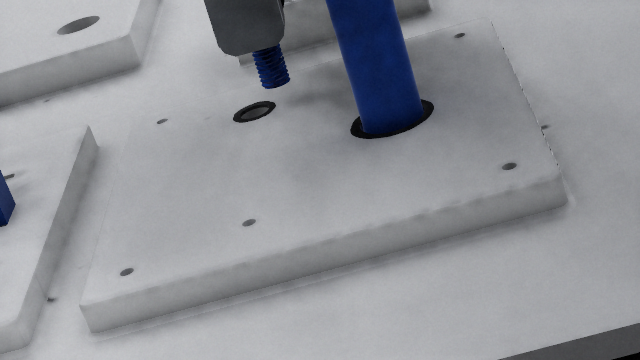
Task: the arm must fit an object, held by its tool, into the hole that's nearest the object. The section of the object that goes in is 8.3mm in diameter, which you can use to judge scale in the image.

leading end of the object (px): (276, 83)
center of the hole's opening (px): (254, 111)
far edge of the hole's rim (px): (252, 106)
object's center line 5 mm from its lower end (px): (270, 66)
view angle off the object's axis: 72°
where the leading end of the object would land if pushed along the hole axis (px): (283, 103)
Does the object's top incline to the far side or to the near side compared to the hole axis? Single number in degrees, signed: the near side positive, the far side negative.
-1
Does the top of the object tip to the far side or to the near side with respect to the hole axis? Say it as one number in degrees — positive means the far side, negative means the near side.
1
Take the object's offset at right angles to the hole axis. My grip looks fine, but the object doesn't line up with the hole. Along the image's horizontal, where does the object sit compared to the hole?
To the right of it.
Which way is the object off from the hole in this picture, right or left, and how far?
Right, 8 mm
